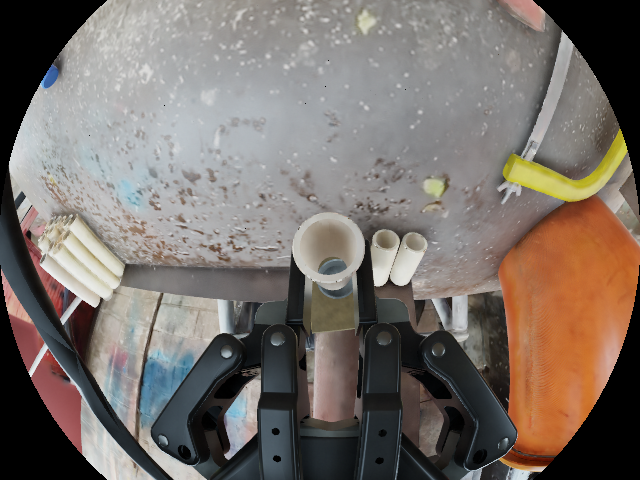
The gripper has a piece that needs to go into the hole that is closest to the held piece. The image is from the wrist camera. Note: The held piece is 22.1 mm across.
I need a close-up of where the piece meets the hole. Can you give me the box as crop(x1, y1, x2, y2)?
crop(250, 200, 410, 360)
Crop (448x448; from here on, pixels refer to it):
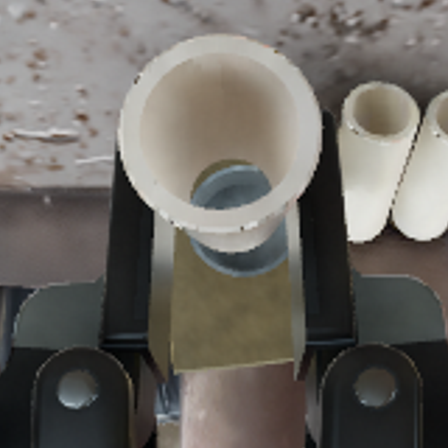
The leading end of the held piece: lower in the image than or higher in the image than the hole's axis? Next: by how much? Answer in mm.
0.5 mm lower
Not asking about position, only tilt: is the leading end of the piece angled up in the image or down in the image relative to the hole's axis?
up
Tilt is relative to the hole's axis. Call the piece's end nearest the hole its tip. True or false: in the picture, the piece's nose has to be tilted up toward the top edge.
False
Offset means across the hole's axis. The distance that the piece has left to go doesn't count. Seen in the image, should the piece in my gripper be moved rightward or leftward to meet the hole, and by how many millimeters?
Rightward, 2.3 mm
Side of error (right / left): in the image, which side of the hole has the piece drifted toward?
Left
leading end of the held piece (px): [231, 199]
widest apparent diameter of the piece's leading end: 106 px
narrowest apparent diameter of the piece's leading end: 104 px
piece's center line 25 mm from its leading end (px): [228, 182]
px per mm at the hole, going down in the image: 4.0
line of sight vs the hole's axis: 12°
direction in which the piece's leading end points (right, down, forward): [0.08, 0.26, 0.96]
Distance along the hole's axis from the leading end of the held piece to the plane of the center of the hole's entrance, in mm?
Can't tell exactly from nearly end-on: probably 11 to 27 mm. A look from the side would help.
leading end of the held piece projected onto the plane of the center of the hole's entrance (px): [234, 222]
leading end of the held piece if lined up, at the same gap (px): [242, 196]
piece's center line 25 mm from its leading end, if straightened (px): [227, 164]
